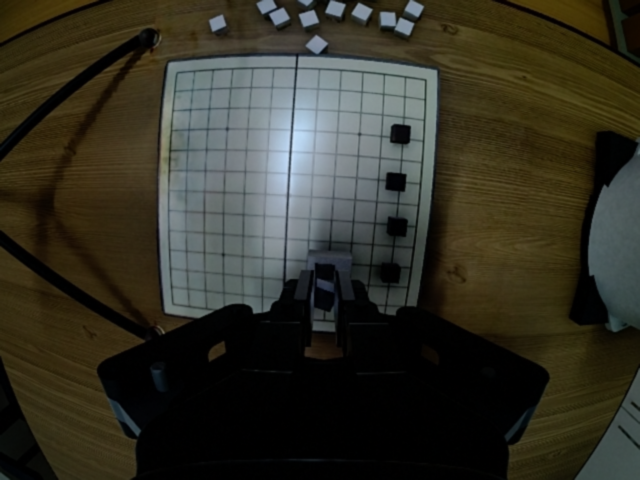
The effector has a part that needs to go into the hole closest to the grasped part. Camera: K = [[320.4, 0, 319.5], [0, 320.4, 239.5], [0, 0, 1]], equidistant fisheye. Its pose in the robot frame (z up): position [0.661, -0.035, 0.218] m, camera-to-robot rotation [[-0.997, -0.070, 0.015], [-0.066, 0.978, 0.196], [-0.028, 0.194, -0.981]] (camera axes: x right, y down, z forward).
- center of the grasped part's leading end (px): (323, 290)
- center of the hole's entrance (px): (324, 273)
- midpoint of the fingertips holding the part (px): (324, 294)
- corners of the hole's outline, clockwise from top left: (315, 263), (335, 264), (333, 283), (313, 282)
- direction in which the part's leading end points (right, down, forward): [0.01, -0.28, 0.96]
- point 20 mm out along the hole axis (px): (324, 284)
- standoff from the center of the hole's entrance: 29.1 mm
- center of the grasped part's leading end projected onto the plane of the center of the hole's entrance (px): (324, 273)
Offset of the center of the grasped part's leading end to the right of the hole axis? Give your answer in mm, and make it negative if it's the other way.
-0.1
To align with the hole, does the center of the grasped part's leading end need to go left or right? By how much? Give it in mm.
right, 0.1 mm
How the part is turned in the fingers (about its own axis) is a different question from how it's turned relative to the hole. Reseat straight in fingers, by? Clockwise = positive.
-20°
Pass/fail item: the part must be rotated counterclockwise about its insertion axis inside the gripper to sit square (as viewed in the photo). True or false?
True
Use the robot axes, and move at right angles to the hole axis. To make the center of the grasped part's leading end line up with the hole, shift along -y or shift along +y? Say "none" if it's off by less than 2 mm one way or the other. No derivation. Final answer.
none
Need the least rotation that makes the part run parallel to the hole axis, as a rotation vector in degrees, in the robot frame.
[5, 1, 0]
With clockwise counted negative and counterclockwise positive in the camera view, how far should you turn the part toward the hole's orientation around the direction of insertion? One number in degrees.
+17°
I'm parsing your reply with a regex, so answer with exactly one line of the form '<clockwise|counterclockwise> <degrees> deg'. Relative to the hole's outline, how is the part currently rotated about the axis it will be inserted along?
clockwise 17 deg
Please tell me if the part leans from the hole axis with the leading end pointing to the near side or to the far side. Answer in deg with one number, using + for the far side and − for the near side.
-5
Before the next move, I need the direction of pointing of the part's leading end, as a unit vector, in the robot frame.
[0.02, -0.09, -1.00]
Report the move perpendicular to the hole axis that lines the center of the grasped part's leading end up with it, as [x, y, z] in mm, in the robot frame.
[-0.1, -0.3, 0.0]
